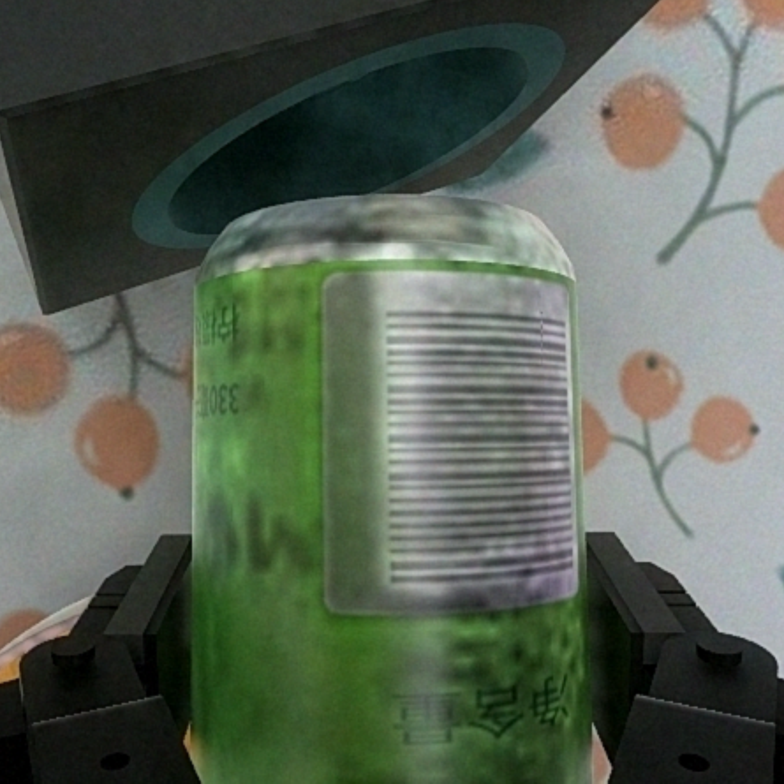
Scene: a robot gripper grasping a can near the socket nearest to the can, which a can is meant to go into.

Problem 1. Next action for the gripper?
Tilt the can's back end 21.3° right, pivoting on its leading end. Shift the can 2.5 mm closer to the camera. Then guide it straight in.
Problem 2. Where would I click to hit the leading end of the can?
(382, 232)
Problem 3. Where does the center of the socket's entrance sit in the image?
(349, 152)
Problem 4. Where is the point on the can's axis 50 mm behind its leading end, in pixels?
(387, 564)
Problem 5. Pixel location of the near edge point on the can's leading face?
(367, 192)
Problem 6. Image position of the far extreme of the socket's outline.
(367, 194)
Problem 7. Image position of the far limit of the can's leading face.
(393, 261)
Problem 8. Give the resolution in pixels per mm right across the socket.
6.6
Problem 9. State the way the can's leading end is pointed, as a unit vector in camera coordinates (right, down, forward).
[-0.01, -0.99, 0.11]
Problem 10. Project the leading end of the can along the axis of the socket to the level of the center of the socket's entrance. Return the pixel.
(351, 157)
